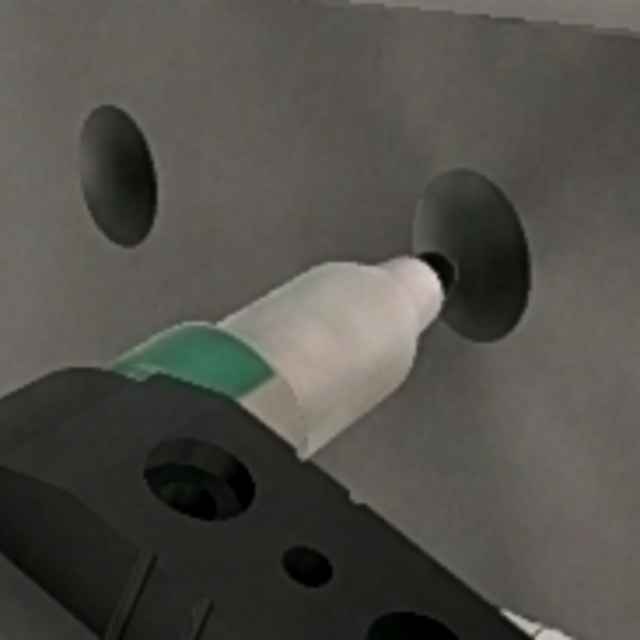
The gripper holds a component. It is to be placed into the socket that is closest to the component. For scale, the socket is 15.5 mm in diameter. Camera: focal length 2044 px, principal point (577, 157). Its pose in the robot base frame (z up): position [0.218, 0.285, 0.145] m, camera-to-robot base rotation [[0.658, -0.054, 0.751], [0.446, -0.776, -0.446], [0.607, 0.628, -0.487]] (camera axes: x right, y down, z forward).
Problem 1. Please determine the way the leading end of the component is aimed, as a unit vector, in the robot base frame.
[0.94, 0.04, -0.33]

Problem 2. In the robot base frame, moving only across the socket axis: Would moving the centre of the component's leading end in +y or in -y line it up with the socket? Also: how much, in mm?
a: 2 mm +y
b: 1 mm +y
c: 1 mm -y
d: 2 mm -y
a

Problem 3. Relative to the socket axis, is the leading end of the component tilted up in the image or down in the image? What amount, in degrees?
up, 11°

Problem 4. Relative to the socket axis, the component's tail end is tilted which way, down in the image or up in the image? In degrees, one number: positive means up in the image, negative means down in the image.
-11

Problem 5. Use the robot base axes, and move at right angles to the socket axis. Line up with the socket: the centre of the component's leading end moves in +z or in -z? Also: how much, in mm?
+z, 1 mm

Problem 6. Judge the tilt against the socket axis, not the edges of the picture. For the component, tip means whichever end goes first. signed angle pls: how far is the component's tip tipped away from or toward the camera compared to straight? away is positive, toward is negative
+17°

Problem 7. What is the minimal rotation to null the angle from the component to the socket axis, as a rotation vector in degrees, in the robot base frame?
[3, -19, 5]

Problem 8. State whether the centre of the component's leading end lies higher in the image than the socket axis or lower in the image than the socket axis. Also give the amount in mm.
0 mm

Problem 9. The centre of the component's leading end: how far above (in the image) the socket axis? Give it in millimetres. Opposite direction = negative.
0

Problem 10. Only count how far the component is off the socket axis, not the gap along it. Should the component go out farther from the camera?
No
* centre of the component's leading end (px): (451, 263)
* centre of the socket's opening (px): (470, 255)
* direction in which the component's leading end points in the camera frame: [0.44, -0.29, 0.85]

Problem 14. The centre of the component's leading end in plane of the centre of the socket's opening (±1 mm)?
yes
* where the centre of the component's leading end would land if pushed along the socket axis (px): (454, 262)
